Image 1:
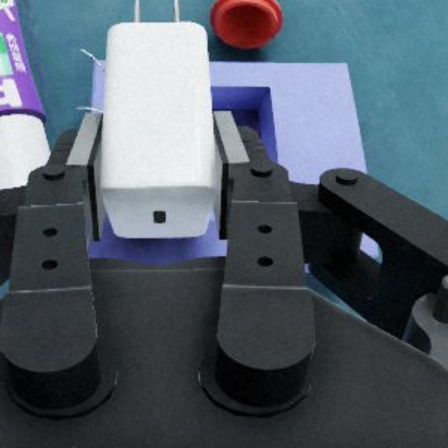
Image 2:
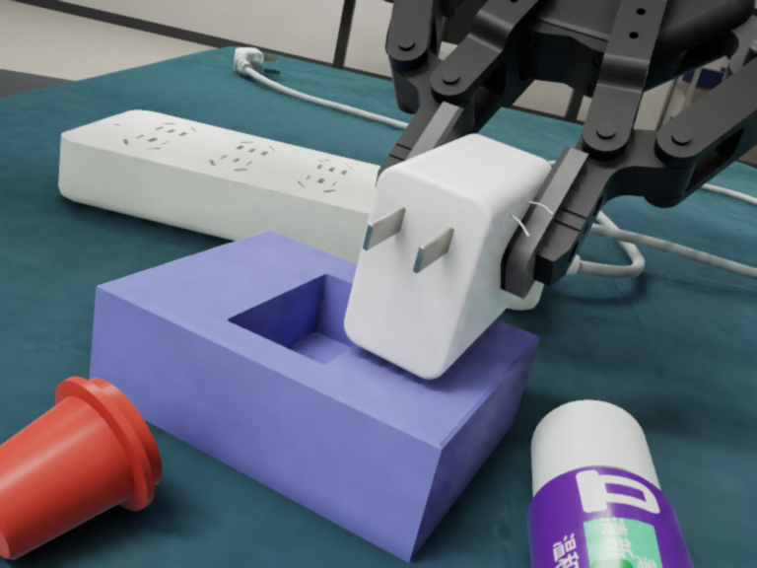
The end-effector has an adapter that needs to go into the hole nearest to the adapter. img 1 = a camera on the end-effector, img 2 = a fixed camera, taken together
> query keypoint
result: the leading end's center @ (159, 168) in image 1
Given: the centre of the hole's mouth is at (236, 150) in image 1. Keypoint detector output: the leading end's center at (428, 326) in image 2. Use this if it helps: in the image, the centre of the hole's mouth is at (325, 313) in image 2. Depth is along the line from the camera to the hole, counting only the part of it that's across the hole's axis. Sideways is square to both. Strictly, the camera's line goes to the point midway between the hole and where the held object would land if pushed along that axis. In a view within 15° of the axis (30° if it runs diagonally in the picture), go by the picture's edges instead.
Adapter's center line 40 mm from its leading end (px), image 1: (157, 113)
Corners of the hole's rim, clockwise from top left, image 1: (190, 85), (269, 86), (283, 218), (196, 221)
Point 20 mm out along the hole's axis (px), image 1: (246, 129)
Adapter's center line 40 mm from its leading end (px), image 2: (467, 196)
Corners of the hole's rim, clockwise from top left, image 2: (225, 319), (326, 273), (411, 307), (324, 365)
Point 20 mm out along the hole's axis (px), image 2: (338, 249)
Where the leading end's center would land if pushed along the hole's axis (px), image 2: (424, 341)
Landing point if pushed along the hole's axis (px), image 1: (158, 172)
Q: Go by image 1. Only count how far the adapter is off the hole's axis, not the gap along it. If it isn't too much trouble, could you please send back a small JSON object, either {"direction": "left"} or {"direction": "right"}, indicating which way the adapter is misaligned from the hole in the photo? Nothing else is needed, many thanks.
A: {"direction": "left"}
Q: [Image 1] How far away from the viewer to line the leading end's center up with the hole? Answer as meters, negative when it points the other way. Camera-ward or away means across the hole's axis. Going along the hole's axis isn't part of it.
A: +0.0180
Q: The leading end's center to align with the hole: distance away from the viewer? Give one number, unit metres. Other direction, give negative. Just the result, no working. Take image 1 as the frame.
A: +0.0180
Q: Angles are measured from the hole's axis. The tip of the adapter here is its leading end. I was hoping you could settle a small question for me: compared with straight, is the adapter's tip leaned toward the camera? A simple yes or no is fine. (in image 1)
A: Yes
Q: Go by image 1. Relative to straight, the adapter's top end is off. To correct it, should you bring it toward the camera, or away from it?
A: toward
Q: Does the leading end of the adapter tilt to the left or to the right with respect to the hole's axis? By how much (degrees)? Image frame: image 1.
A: Right, 5°
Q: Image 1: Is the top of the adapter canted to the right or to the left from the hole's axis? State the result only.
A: Left
